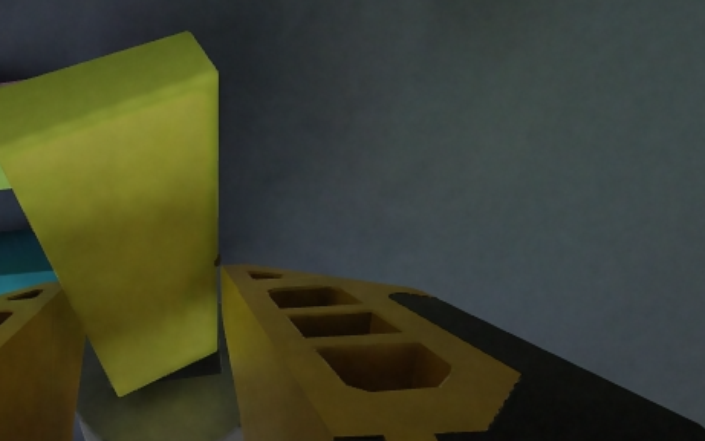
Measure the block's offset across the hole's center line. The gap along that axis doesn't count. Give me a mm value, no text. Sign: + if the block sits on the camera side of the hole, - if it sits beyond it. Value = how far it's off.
4.4

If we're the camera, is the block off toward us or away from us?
toward us

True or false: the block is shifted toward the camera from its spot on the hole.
True

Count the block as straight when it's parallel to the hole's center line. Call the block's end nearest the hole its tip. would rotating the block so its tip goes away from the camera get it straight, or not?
no

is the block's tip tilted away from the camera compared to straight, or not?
yes

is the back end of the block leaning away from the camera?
no

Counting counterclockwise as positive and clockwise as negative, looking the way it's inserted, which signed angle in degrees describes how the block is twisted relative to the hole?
18°

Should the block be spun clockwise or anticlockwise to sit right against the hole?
clockwise

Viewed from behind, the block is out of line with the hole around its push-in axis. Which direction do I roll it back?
Clockwise

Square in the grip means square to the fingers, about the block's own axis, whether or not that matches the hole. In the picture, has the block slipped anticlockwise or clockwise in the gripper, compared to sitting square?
anticlockwise
